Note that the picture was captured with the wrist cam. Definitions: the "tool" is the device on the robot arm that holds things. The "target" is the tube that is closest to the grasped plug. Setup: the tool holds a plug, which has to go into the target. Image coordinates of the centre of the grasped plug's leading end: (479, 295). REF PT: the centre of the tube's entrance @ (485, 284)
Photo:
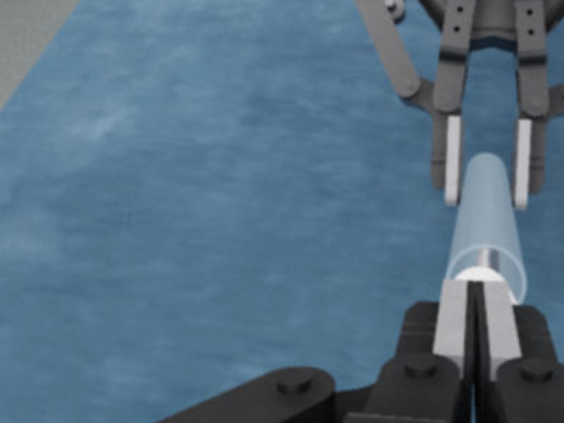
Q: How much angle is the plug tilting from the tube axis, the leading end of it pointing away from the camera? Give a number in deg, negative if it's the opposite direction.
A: +0.8
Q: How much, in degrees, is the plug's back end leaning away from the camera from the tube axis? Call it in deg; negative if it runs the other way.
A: -0.8
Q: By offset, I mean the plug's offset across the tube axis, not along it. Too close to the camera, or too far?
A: Too far.
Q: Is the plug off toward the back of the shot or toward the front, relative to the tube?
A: Toward the back
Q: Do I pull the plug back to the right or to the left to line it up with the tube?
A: right
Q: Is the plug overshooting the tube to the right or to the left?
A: left
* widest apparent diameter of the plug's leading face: 61 px
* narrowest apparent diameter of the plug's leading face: 59 px
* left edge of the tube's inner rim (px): (449, 284)
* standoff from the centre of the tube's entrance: 4.1 mm
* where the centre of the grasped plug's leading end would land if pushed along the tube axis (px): (479, 290)
